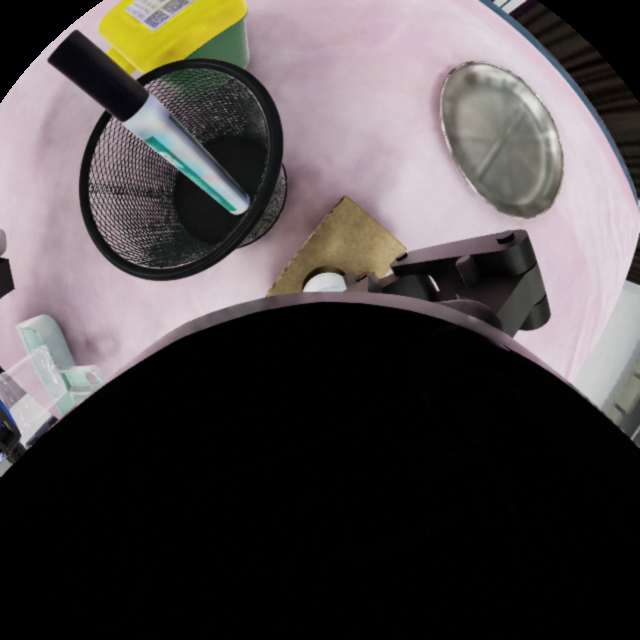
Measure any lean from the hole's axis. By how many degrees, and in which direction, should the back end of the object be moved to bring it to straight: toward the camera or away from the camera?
10°, toward the camera

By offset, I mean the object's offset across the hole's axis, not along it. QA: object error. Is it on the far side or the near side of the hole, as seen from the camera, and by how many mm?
Far side, 2.1 mm

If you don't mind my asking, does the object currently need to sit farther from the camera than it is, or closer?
closer

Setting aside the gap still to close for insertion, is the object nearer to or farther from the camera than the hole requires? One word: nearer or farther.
farther
